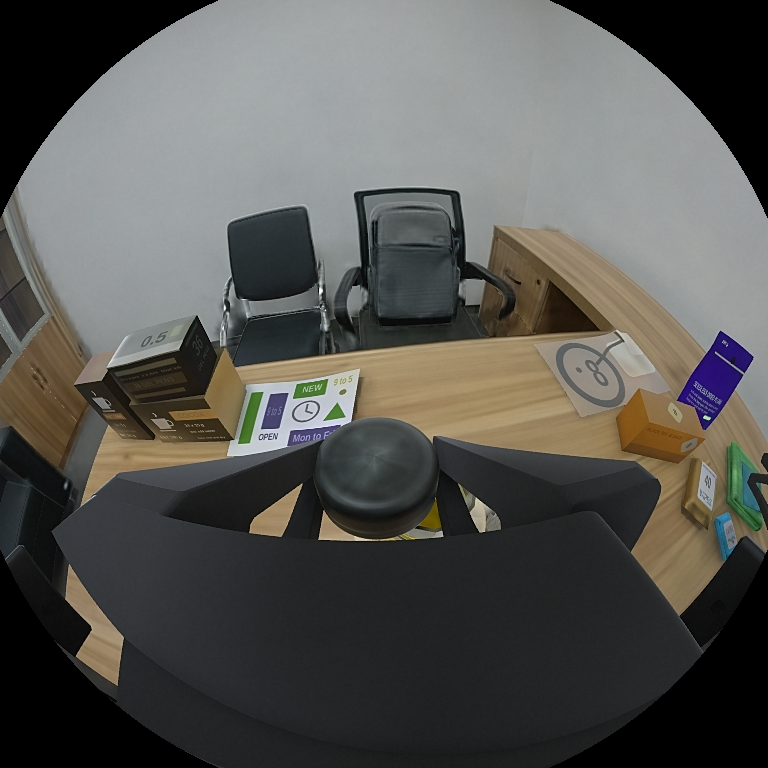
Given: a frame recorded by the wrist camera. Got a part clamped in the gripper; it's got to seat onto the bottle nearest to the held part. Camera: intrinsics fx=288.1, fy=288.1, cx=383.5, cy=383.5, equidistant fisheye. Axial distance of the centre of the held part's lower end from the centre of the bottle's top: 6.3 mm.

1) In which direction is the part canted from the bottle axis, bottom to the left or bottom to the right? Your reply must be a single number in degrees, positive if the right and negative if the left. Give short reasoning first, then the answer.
Bottom at (377,487)
10 mm back along its center line: (376,471)
If it were straight, that would be at (376,476)
The difference has a component of 1.1 px to the left
At about 3.0 px/mm, that's 1.1 / 3.0 = 0.4 mm
Its rear end leans asin(0.4 / 10) = 2° that way, so its bottom points to the right
Final answer: 2
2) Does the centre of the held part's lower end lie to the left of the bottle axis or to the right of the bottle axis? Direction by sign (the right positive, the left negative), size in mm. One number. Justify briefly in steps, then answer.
Bottom at (377,487), bottle at (432,487)
Gap along the axis ≈ 6.3 mm
Pushed straight on, it lands at (378,493)
Its miss has a component of 52.6 px to the left
Scale that way ≈ 2.63 px/mm
Offset = 52.6 / 2.63 = 20.0 mm
Final answer: -20.0
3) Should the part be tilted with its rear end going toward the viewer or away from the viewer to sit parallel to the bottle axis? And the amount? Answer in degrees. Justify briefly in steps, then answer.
Bottom at (377,487)
10 mm back along its center line: (376,471)
If it were straight, that would be at (376,476)
The difference has a component of 5.2 px away from the viewer
At about 2.71 px/mm, that's 5.2 / 2.71 = 1.9 mm
Its rear end leans asin(1.9 / 10) = 11° that way, so its bottom points toward the viewer
Final answer: Toward, 11 degrees
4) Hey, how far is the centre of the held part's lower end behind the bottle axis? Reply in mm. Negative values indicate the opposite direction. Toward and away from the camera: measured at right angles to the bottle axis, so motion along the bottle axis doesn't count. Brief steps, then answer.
Bottom at (377,487), bottle at (432,487)
Gap along the axis ≈ 6.3 mm
Pushed straight on, it lands at (378,493)
Its miss has a component of 11.2 px toward the viewer
Scale that way ≈ 2.4 px/mm
Offset = 11.2 / 2.4 = 4.7 mm
Final answer: -4.7
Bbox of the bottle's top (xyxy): [386, 448, 477, 532]
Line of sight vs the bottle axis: 23 degrees
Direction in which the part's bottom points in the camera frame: [0.04, 0.81, 0.59]
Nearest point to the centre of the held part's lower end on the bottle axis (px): (434,481)
